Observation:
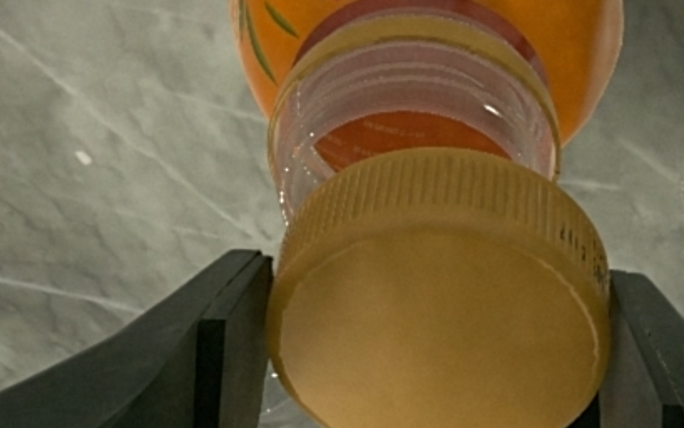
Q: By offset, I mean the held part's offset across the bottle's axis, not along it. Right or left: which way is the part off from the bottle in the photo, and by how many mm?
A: Right, 5 mm

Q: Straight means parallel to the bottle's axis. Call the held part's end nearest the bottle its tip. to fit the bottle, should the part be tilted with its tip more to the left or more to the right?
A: left

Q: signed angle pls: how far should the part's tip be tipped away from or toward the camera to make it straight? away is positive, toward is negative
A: -2°

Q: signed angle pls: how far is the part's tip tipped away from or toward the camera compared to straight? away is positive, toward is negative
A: +2°

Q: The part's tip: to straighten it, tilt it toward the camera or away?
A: Toward, by 2°.
